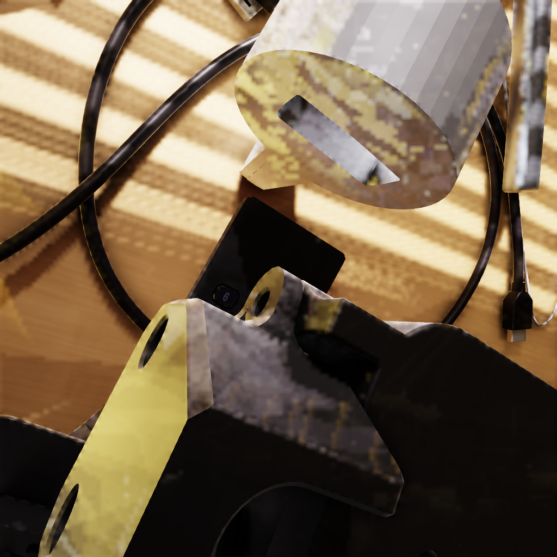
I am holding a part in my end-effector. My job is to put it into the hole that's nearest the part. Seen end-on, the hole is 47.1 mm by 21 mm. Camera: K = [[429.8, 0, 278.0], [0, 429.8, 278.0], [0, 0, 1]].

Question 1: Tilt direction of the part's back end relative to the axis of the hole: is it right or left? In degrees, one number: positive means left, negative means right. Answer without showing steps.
1
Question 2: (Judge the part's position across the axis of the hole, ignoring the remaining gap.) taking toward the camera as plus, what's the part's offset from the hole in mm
-17 mm
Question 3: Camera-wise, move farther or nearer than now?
Nearer
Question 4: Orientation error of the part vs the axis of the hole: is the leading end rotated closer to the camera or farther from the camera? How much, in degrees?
closer, 5°
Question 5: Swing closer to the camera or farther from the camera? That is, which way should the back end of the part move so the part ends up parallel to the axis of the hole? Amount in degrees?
closer, 5°
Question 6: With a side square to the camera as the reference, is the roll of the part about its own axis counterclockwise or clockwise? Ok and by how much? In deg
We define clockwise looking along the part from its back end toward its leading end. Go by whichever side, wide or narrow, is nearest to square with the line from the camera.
clockwise, 15°
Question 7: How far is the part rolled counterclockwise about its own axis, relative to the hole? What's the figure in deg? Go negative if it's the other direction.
6
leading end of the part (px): (293, 226)
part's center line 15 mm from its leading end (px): (274, 260)
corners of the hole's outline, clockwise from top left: (272, 112), (299, 92), (403, 179), (367, 187)
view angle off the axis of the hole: 63°
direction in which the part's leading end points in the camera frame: [0.48, -0.87, 0.07]
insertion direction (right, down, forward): [0.46, -0.87, 0.15]
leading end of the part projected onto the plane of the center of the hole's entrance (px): (326, 164)
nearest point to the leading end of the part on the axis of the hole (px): (301, 214)
